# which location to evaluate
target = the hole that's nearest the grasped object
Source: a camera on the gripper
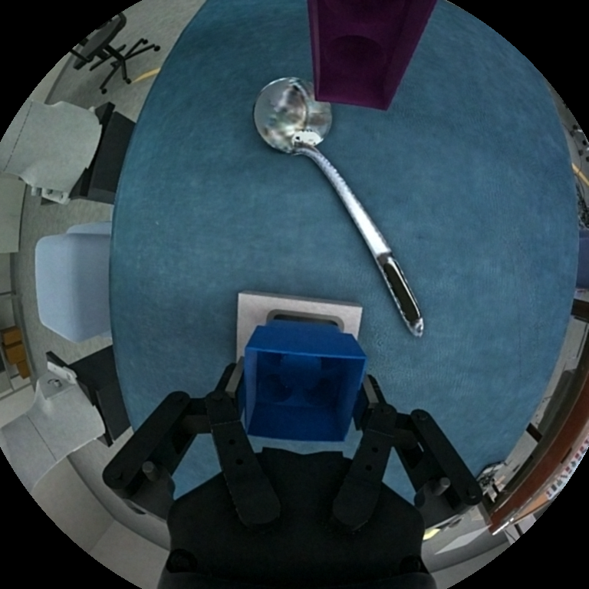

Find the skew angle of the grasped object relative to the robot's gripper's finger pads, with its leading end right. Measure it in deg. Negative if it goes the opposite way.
0
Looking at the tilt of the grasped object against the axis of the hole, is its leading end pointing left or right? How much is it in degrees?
left, 6 deg
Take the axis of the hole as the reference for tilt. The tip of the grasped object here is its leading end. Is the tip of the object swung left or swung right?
It's swung left.
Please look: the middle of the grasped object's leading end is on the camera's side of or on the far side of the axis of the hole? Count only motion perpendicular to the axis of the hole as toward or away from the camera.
camera's side
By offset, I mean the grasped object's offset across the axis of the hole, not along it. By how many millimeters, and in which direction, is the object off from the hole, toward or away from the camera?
5.3 mm toward the camera
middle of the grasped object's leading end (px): (299, 358)
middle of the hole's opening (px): (302, 349)
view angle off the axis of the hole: 23 deg
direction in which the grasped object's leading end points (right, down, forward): [0.01, -0.18, 0.98]
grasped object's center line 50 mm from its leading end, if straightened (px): (292, 394)
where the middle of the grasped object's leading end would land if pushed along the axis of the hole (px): (303, 343)
